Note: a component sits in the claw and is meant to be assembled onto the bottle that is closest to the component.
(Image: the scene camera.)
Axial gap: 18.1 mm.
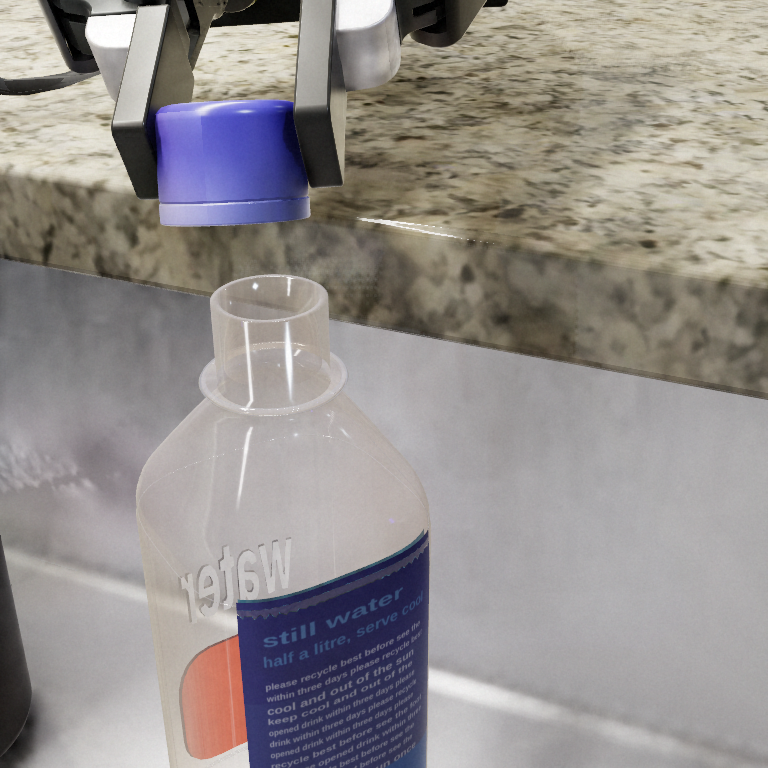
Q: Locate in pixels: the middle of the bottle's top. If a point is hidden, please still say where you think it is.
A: [269, 297]

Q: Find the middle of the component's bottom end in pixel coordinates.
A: [236, 220]

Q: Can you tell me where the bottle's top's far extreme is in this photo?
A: [267, 274]

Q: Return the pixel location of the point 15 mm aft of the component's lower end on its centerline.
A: [230, 146]

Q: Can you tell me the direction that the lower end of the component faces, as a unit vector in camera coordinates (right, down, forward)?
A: [0.04, 0.98, 0.20]

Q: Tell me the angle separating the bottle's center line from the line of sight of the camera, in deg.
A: 66

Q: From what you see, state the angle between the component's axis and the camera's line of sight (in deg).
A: 87

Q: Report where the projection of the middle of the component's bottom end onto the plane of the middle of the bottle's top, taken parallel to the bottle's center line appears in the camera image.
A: [241, 300]

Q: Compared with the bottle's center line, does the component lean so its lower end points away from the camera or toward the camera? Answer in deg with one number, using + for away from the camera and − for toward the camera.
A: -17

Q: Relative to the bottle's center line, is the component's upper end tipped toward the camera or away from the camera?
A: away

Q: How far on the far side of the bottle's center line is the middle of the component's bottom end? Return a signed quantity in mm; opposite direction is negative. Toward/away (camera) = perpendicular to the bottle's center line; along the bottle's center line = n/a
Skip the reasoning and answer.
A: -0.7
